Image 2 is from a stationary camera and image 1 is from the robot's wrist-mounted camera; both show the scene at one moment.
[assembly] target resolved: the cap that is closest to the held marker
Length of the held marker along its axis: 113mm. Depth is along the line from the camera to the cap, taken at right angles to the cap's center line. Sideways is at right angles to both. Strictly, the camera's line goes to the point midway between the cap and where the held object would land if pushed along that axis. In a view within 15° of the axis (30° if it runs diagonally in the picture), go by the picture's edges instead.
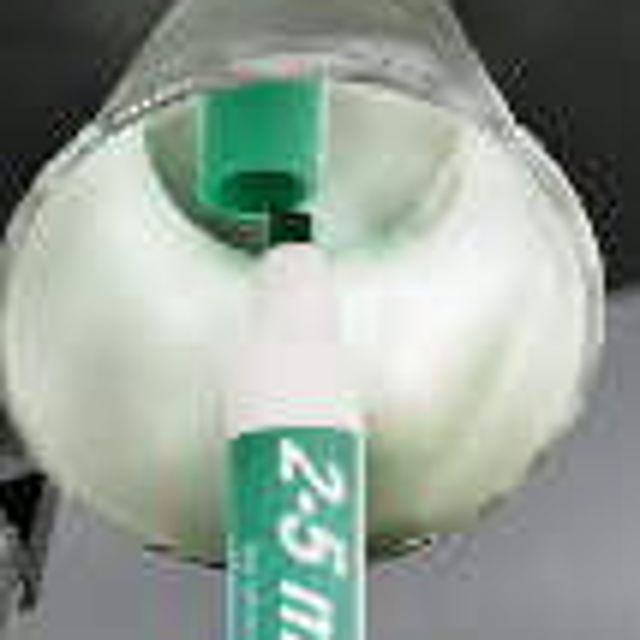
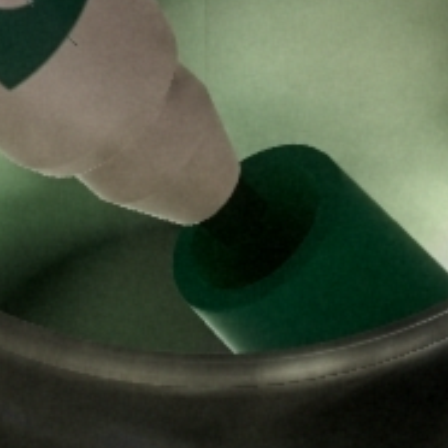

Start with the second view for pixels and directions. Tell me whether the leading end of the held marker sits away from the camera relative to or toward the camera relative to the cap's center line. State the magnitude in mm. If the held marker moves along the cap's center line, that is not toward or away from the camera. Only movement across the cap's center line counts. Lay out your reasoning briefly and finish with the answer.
The second view: leading end at (256, 227), cap at (254, 225)
The first view: leading end at (287, 204), cap at (258, 191)
Let g be the gap along the axis, d the offset away from the second view's camera, and s the offset to the right in the second view
s ≈ 0.0 mm
In the second view it looks -0.2 mm out along the axis: 0.79 g + 0.61 d = -0.2
In the first view it looks 3.7 mm across the axis (right is positive): -0.68 d - 0.73 s = 3.7
Solving: g = 3.9 mm, d = -5.4 mm
Answer: Toward, 5.4 mm

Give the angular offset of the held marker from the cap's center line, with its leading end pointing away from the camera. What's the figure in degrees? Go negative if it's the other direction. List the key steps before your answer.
If it were straight, the held marker would be seen about 52° from end-on
It's seen about 55° from end-on
Its back end leans 55 - 52 = 3° away from the camera, so its leading end points toward the camera
Answer: -3

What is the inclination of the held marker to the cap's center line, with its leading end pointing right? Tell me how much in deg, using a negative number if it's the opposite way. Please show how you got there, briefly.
Leading end at (256, 227)
20 mm back along its center line: (98, 86)
If it were straight, that would be at (112, 79)
The difference has a component of 15.2 px left
At about 12.98 px/mm, that's 15.2 / 12.98 = 1.2 mm
Its back end leans asin(1.2 / 20) = 3° that way, so its leading end points right
Answer: 3
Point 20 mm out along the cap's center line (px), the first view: (256, 337)
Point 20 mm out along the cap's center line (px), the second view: (113, 80)
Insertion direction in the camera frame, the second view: [0.55, 0.54, 0.64]
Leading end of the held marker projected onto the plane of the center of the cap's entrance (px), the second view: (283, 255)
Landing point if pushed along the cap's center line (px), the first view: (288, 175)

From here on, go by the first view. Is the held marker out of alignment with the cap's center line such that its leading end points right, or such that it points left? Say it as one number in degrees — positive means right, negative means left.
-1

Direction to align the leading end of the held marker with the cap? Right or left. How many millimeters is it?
Left, 3.8 mm
